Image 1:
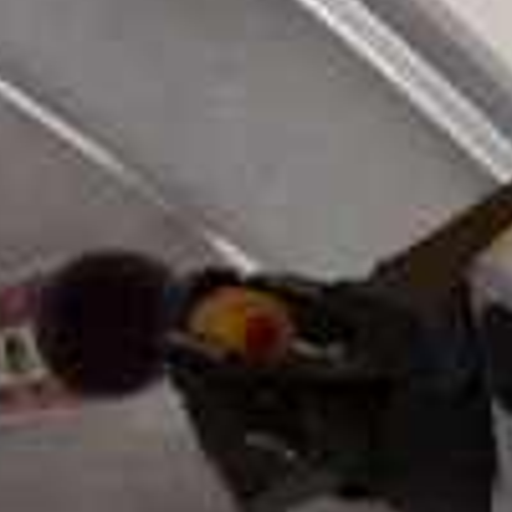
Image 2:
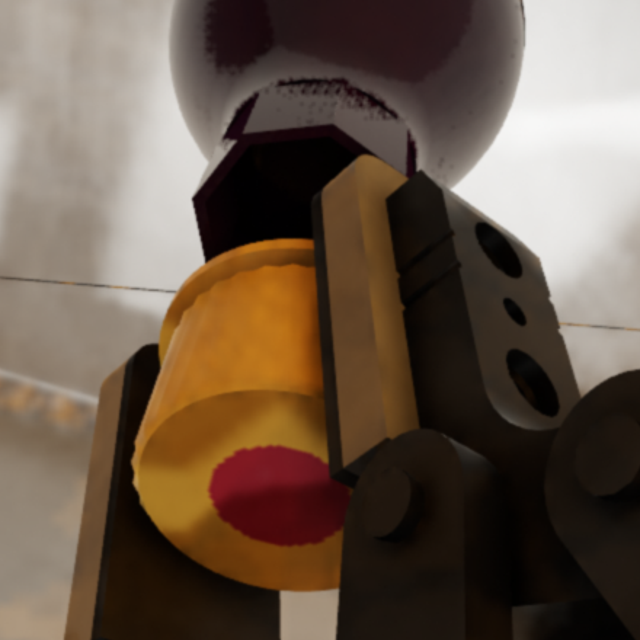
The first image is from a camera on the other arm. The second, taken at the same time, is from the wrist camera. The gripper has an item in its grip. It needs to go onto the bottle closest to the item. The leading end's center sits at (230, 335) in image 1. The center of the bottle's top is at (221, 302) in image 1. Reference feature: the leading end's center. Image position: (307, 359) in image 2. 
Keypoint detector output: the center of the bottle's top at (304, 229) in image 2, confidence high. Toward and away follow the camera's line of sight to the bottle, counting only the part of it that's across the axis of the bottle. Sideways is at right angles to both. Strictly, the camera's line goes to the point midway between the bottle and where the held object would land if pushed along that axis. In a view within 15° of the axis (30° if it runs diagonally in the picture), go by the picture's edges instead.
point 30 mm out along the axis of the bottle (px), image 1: (274, 292)
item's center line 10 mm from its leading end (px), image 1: (245, 336)
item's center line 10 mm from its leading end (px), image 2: (294, 423)
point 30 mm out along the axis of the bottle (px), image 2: (272, 377)
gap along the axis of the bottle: 7 mm
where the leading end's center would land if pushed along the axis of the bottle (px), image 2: (312, 325)
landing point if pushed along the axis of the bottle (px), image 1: (217, 337)
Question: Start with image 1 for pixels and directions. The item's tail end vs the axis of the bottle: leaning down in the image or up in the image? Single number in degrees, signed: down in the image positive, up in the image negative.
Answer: 7
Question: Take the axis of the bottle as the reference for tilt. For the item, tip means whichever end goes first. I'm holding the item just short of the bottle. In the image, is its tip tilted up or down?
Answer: Up
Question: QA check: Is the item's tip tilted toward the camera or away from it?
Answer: The tip is tilted 6° away from the camera.
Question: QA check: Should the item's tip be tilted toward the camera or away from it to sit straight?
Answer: The tip should be tilted 6° toward the camera.
